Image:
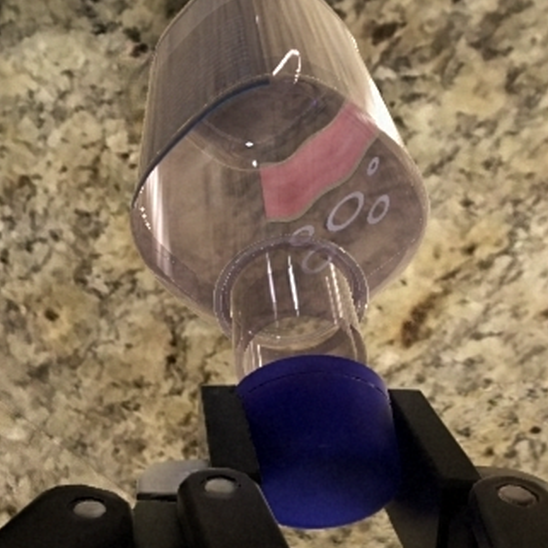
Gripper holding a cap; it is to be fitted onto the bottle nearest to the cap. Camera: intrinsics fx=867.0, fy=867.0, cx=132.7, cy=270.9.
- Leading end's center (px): (307,402)
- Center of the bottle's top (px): (299,362)
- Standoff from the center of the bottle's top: 5.3 mm
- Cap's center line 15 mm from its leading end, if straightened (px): (316,459)
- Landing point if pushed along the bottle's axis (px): (304,385)
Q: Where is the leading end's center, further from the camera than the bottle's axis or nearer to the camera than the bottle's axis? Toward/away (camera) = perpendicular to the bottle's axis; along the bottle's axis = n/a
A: Further
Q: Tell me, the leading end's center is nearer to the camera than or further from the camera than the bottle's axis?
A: Further
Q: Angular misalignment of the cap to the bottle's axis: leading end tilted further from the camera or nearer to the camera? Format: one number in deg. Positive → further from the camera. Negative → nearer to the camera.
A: -13
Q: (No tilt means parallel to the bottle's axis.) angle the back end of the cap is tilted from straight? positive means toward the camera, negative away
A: -13°
